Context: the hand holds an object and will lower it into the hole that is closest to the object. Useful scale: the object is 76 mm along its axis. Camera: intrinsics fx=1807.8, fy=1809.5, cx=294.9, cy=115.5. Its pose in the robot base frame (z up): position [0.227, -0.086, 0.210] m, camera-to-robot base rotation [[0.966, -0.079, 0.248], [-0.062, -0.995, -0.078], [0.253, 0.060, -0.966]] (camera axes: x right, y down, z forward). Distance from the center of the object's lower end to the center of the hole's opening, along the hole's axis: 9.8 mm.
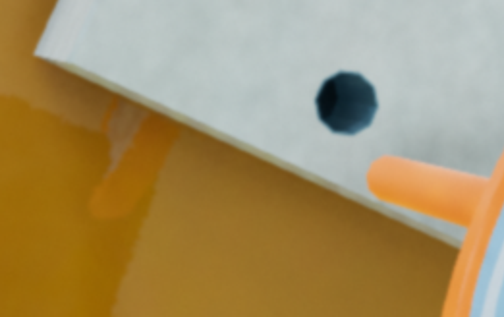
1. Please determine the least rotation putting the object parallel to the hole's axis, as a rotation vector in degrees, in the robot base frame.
[1, 0, 0]
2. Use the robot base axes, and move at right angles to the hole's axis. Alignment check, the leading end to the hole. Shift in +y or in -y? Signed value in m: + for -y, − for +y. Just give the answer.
-0.0069
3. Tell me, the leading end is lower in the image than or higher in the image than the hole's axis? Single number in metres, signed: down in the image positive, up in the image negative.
0.0064
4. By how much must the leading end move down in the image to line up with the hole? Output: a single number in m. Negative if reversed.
-0.0064
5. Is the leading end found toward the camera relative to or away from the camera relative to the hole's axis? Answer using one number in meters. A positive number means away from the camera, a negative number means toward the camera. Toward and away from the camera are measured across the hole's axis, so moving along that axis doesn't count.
0.0028
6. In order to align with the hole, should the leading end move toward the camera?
Yes
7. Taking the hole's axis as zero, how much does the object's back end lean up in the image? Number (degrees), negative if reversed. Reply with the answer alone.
1
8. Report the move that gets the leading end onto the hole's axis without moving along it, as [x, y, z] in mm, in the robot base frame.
[-0.7, 6.9, 0.0]
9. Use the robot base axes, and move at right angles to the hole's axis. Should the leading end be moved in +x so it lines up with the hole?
No
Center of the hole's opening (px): [346, 103]
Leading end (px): [384, 177]
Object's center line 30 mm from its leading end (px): [491, 206]
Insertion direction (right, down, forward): [-0.25, -0.06, 0.97]
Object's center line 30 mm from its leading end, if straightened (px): [492, 210]
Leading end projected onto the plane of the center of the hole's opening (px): [356, 168]
